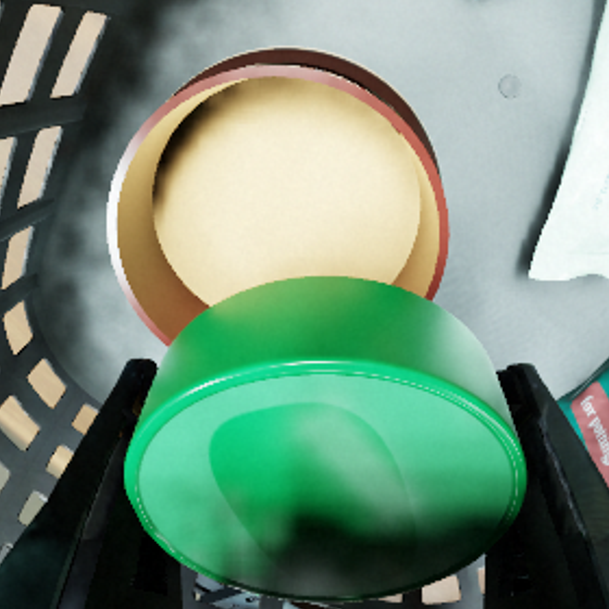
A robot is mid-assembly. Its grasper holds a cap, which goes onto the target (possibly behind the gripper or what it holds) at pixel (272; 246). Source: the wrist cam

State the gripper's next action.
Tilt the cap's tail end 3.0° toward the viewer, pivoting on its leading end. Move the cap 12.9 mm to the left and 33.6 mm toward the viewer. Then guide it straight on.
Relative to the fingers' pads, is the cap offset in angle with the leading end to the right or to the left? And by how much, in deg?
0.1° right
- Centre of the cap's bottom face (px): [326, 432]
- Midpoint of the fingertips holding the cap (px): [327, 382]
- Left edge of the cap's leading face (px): [154, 414]
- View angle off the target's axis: 22.0°
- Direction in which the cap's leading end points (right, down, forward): [0.02, -0.57, 0.82]
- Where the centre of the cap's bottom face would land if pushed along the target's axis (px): [326, 409]
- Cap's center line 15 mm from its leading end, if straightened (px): [324, 492]
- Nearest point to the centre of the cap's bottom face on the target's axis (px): [267, 262]
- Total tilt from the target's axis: 3.0°
